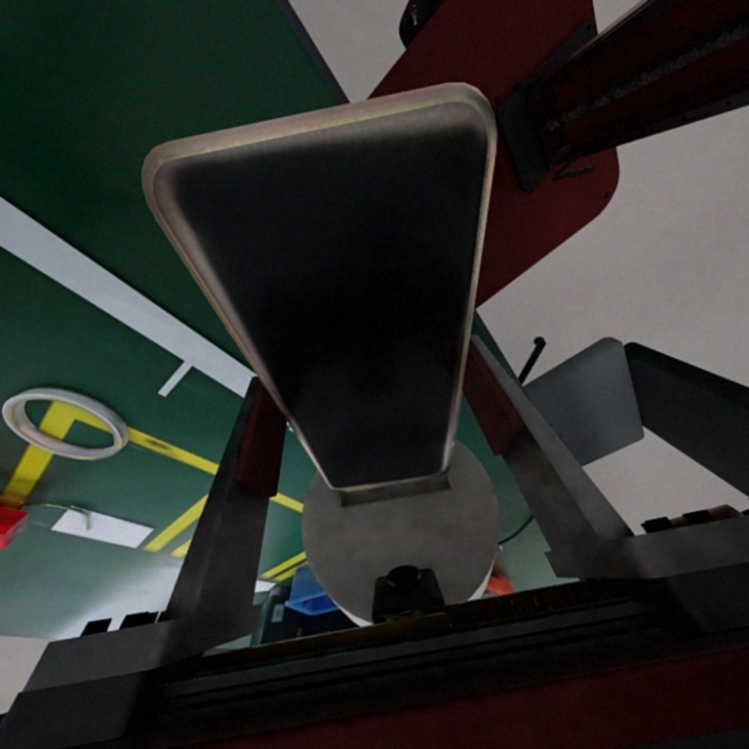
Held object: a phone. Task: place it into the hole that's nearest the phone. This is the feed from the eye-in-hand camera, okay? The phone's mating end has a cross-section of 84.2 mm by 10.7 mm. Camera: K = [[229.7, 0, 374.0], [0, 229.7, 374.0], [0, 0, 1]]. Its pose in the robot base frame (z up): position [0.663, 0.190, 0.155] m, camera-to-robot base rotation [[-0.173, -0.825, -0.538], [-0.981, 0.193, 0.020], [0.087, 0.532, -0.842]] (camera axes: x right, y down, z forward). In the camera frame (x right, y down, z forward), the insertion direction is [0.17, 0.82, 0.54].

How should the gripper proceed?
Swing the phone's tail end 8.0° away from the camera, pivoting on its leading end. Shift the phone 1.6 mm towards the camera. Then slide it straight in.
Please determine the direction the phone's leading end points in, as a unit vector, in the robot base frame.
[-0.99, 0.01, -0.14]
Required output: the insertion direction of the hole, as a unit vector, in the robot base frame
[-1.00, 0.00, 0.00]
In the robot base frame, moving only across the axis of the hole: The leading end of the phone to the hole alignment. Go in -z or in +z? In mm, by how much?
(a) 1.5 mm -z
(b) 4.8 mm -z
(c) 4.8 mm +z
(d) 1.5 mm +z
d
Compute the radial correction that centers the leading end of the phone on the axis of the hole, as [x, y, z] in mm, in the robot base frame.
[0.0, -0.4, 1.5]
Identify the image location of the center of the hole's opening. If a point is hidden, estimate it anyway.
(394, 489)
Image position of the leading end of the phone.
(391, 478)
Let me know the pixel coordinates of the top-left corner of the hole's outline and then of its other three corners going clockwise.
(337, 491), (448, 471), (454, 488), (336, 508)
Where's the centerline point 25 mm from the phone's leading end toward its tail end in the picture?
(387, 461)
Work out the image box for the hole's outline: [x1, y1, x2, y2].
[336, 471, 454, 508]
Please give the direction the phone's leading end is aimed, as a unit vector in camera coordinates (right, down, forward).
[0.15, 0.75, 0.65]
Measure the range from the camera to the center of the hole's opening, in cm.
19.3 cm
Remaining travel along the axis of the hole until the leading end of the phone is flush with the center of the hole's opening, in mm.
12.0 mm
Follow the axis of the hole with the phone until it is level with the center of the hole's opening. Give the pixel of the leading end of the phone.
(393, 487)
